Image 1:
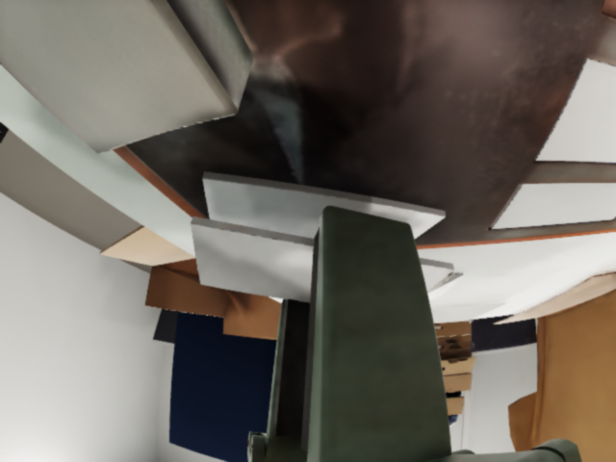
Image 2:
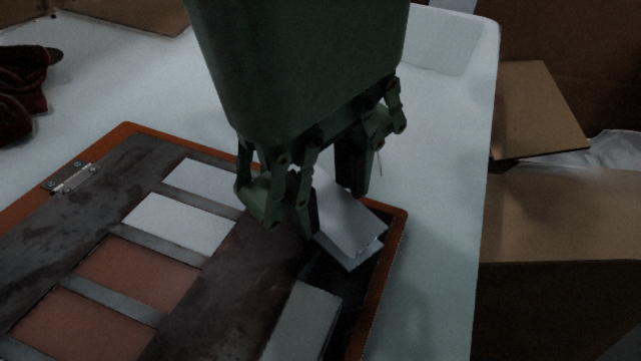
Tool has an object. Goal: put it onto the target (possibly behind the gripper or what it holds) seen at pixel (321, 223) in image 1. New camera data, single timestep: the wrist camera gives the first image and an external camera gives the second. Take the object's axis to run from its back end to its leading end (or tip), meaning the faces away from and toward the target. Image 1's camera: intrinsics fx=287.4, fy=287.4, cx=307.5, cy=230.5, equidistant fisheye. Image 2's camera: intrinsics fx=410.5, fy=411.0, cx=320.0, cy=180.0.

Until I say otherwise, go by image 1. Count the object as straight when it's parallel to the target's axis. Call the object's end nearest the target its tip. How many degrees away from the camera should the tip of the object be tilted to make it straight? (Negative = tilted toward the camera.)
-13°
